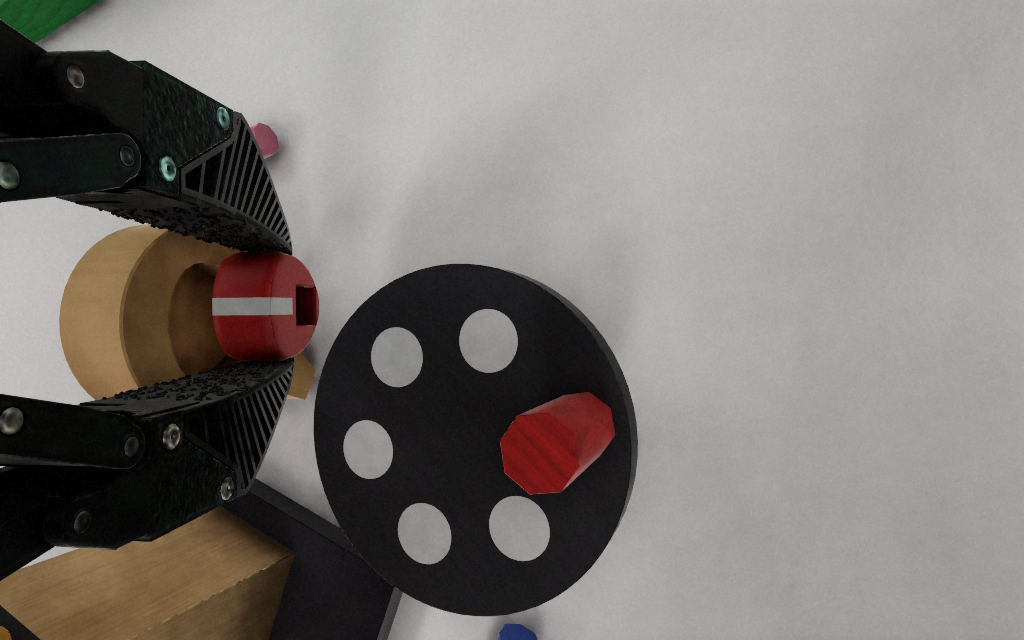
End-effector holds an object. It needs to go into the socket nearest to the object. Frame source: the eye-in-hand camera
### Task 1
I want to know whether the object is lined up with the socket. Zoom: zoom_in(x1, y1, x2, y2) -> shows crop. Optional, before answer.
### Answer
zoom_in(50, 180, 350, 480)
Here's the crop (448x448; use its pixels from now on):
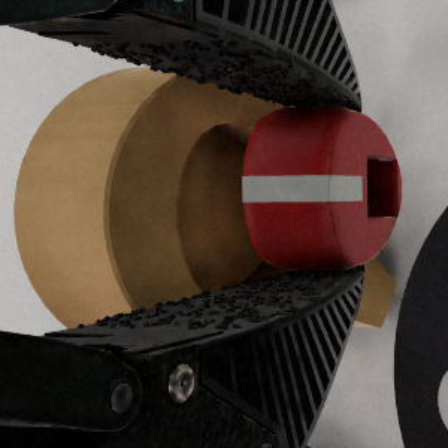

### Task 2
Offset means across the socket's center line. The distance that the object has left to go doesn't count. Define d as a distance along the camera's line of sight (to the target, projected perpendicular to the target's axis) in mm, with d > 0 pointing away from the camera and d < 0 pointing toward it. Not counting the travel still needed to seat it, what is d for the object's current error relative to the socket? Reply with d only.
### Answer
-3.1

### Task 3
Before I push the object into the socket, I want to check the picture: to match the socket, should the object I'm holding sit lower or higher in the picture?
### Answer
lower

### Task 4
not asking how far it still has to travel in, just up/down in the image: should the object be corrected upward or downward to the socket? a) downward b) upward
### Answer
a
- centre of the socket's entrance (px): (249, 212)
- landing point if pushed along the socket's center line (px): (237, 189)

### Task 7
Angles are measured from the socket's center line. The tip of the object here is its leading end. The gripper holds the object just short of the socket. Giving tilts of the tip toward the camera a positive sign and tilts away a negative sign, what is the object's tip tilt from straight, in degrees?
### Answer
+14°

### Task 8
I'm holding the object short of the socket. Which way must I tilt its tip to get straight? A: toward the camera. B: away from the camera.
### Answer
B
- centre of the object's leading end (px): (284, 189)
